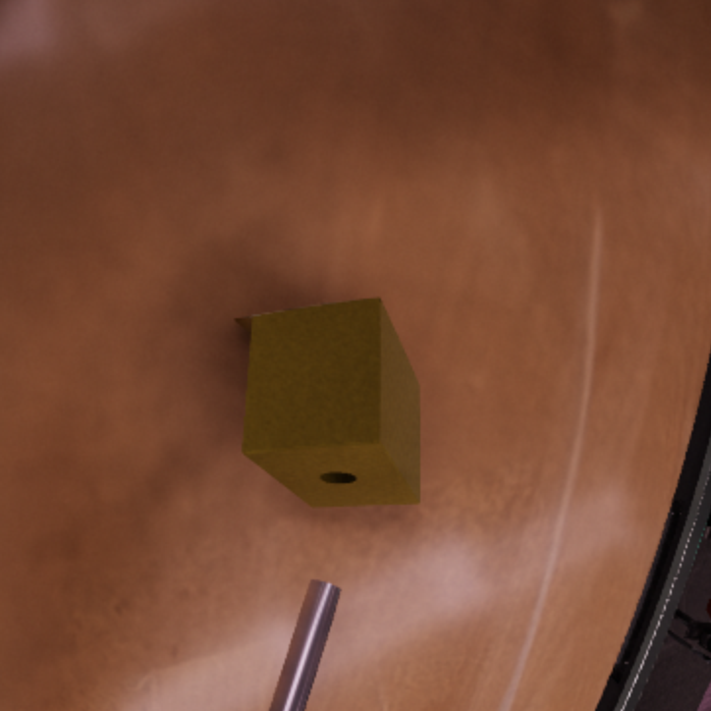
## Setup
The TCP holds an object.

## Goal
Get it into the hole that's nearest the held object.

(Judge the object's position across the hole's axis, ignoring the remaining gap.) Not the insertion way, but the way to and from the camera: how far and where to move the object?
4.8 mm closer to the camera
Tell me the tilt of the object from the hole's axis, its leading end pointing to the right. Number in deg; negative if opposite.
14
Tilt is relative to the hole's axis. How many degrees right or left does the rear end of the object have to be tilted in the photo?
14° right.
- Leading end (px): (326, 584)
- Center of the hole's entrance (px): (338, 478)
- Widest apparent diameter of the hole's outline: 38 px
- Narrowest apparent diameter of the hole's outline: 12 px
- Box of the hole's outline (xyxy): [319, 472, 357, 483]
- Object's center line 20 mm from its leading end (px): (301, 663)
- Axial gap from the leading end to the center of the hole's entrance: 25.5 mm
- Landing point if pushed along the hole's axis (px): (330, 483)
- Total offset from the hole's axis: 5.1 mm
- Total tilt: 14 degrees
